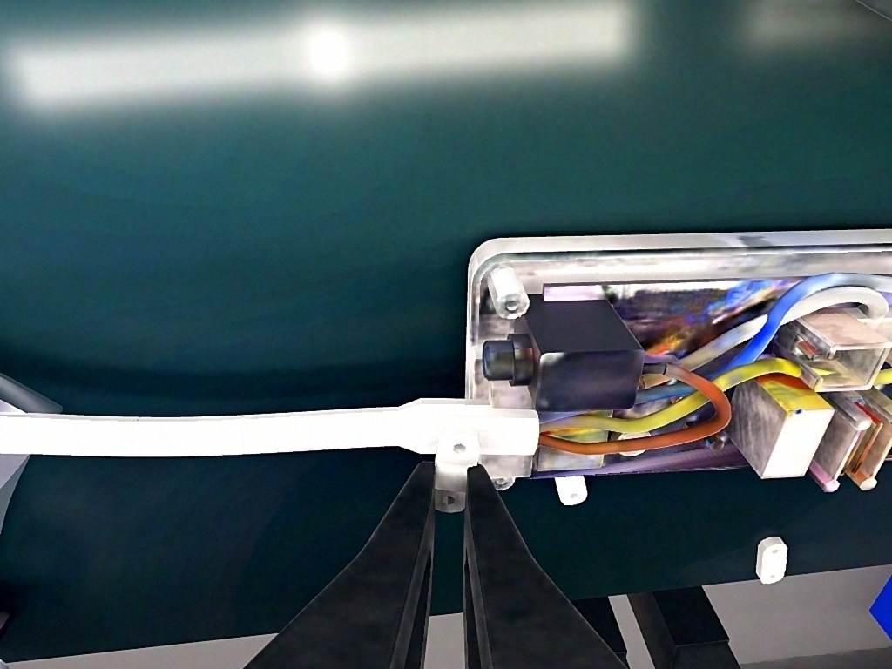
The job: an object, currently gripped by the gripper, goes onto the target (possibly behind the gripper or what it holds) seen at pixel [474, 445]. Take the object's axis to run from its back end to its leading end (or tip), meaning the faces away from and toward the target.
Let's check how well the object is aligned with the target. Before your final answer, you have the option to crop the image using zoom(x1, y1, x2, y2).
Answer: zoom(270, 320, 560, 610)
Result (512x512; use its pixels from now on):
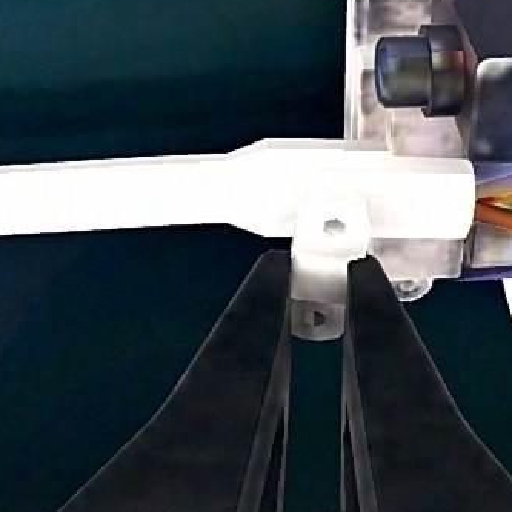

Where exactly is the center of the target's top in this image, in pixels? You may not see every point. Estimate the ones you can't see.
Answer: (360,221)

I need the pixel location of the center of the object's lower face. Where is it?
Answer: (325,254)

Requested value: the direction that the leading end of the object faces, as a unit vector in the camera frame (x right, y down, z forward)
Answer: [0.04, -0.52, 0.85]

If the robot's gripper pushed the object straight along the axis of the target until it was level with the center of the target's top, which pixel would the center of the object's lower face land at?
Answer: (319,210)

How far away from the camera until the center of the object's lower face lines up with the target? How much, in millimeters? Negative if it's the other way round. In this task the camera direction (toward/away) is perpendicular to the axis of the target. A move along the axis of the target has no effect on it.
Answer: 2.5

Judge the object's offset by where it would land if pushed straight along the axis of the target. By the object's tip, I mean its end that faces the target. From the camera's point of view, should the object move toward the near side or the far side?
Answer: Toward the far side.

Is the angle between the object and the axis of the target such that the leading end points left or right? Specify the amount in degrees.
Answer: Right, 6 degrees

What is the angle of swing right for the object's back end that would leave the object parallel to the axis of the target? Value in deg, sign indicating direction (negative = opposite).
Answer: 6
